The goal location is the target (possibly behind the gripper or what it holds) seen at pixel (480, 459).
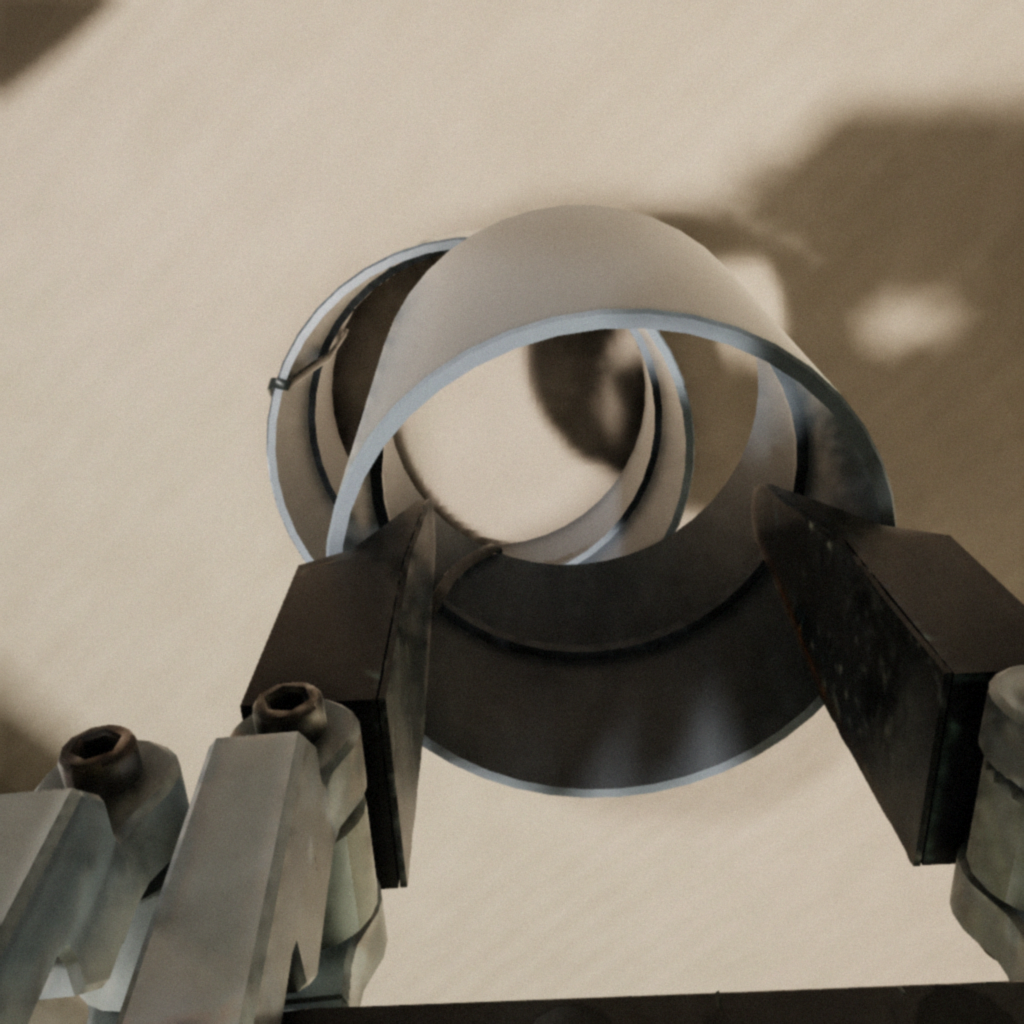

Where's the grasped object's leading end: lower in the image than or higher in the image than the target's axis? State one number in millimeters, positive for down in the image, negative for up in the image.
-16
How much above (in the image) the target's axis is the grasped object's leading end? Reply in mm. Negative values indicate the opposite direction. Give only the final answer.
16
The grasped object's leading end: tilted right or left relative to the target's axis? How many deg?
left, 1.3°
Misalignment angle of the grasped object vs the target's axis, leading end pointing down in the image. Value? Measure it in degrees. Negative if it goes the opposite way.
-9.9
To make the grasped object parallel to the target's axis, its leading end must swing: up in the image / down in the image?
down
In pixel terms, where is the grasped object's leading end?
(571, 407)
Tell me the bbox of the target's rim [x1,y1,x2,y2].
[277, 246, 685, 645]
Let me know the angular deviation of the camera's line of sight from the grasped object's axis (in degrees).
22.3°
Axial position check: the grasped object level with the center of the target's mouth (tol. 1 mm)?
no
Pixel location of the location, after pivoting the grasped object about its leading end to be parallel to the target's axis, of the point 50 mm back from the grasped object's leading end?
(593, 487)
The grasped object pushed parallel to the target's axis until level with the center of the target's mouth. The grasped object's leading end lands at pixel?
(564, 382)
